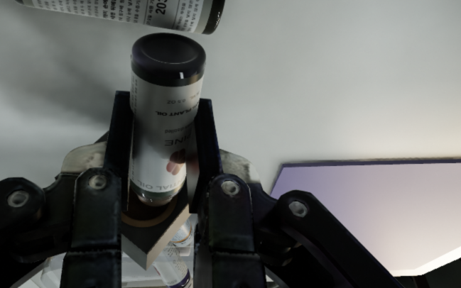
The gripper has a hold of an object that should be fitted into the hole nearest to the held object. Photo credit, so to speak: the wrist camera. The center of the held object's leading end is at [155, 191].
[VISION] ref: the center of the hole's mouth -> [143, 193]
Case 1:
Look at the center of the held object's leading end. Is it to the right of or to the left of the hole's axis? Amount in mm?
5.0 mm right
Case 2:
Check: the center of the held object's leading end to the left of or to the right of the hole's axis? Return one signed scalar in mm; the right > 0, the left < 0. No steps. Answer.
5.0
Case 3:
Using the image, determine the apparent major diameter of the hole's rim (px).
56
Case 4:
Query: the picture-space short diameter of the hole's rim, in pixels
51
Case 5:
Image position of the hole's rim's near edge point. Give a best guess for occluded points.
[141, 220]
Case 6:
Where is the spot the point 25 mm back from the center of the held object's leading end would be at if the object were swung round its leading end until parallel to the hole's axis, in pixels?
[157, 163]
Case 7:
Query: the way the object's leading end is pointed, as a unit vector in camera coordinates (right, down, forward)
[-0.13, 0.76, 0.63]
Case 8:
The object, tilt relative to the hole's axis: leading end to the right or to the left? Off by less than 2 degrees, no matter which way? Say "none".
none
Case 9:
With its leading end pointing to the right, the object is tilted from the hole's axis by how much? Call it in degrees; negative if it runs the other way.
-1
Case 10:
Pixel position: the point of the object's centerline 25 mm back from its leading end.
[159, 150]
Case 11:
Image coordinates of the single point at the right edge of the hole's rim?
[171, 194]
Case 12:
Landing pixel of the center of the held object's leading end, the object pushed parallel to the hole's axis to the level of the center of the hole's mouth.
[155, 194]
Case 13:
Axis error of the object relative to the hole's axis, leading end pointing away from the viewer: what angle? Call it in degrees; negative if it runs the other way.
-15
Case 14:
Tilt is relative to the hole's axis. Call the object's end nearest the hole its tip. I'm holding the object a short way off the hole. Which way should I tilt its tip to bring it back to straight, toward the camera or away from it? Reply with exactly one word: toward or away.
away
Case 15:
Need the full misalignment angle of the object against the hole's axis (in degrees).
15
